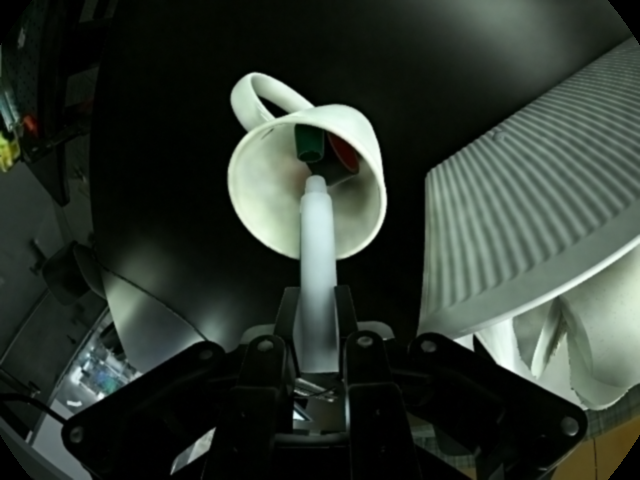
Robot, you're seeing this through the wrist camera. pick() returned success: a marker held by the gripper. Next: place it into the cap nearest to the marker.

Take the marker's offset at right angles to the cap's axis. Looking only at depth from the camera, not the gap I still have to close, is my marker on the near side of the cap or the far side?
It's on the far side.

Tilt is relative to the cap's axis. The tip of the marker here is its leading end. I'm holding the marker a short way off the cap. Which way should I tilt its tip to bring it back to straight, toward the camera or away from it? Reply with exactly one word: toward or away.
toward

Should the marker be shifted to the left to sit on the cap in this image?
Yes

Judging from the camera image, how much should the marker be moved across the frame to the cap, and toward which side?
3 mm toward the left

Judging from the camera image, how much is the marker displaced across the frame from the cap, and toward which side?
3 mm toward the right
